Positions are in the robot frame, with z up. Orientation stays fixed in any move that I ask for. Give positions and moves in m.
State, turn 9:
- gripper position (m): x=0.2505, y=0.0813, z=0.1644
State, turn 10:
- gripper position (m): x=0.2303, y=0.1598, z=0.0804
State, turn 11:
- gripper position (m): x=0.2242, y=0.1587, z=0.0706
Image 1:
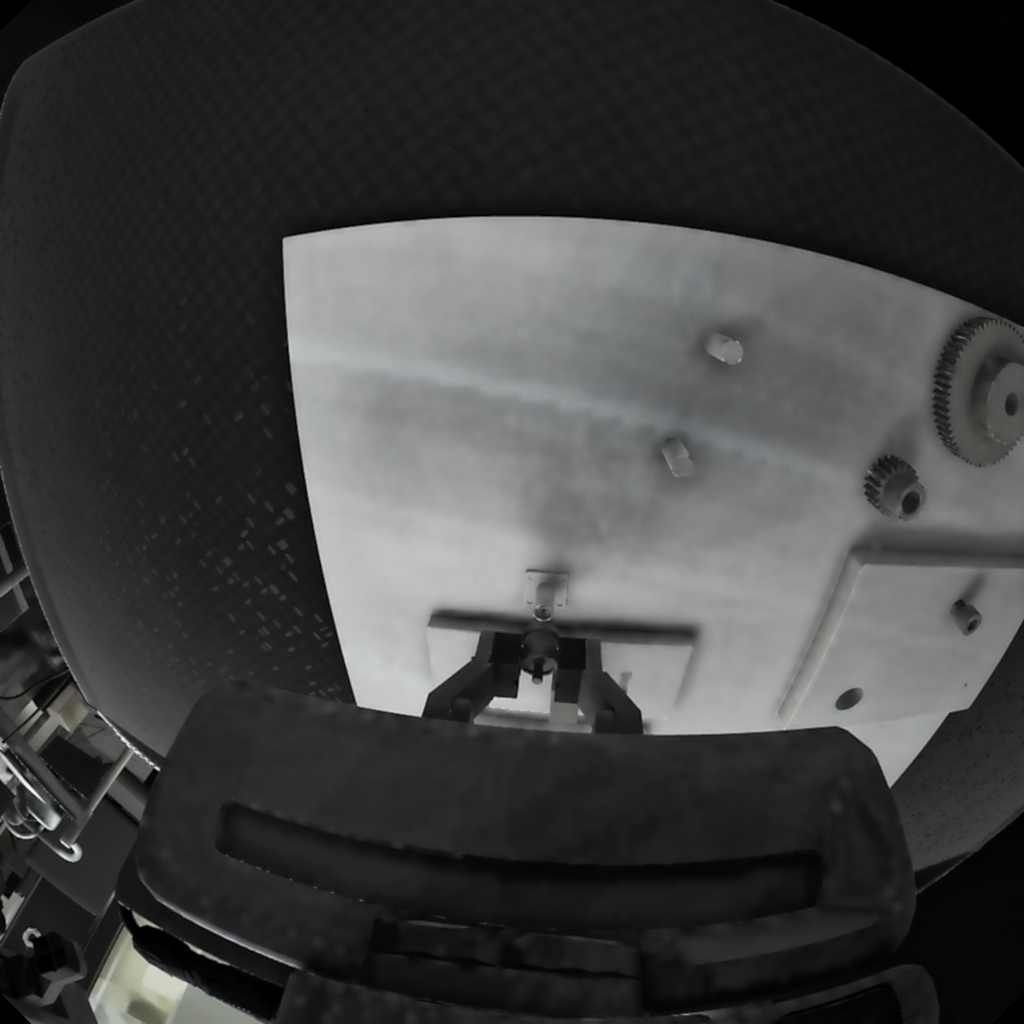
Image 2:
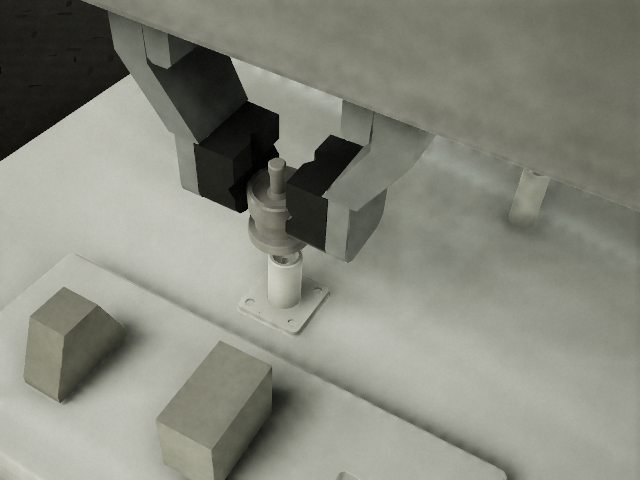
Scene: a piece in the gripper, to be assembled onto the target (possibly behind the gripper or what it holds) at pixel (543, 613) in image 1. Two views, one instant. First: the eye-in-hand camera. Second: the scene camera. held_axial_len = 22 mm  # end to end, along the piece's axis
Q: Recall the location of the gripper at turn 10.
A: x=0.2303, y=0.1598, z=0.0804
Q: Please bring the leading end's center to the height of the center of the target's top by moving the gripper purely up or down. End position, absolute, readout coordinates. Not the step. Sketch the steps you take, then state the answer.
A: Now at x=0.2242, y=0.1587, z=0.0706
Move by x=0.0000, y=0.0000, z=-0.0096
x: 0.2242 + 0.0000 = 0.2242
y: 0.1587 + 0.0000 = 0.1587
z: 0.0706 - 0.0096 = 0.0610
Final answer: x=0.2242, y=0.1587, z=0.0610
